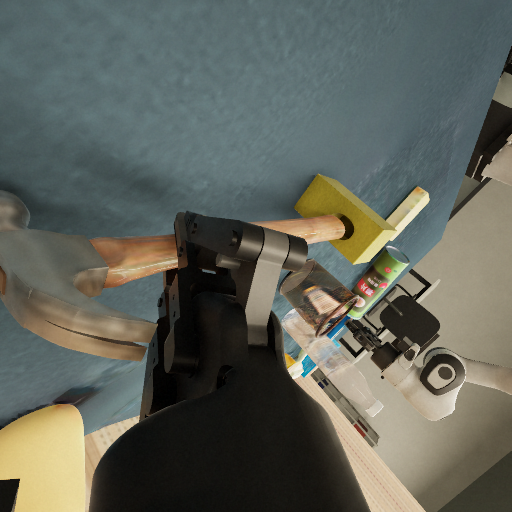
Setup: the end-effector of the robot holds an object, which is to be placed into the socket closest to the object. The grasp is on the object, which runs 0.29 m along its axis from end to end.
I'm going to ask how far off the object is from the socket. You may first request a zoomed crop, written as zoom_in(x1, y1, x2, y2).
zoom_in(280, 160, 380, 260)
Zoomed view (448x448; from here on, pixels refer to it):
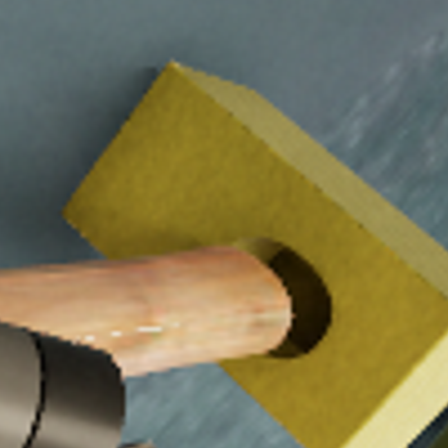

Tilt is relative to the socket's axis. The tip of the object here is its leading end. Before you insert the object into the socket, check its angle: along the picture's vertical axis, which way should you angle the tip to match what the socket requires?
Down

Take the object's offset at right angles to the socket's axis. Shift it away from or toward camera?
Toward

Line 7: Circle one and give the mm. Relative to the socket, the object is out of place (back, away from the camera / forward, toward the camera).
Back, away from the camera, 4 mm

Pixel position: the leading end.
(239, 298)

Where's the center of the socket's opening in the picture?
(269, 297)

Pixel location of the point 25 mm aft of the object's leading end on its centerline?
(190, 306)

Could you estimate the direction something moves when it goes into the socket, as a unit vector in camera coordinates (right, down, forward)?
[0.60, -0.05, 0.80]

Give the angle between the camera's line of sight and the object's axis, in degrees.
25°

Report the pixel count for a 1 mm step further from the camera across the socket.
4.0

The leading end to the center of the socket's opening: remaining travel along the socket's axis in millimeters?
Hard to tell from this far: about 0 to 31 mm. A closer look would help.

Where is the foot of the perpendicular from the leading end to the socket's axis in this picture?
(256, 296)

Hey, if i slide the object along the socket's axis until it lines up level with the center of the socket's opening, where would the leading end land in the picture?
(252, 299)
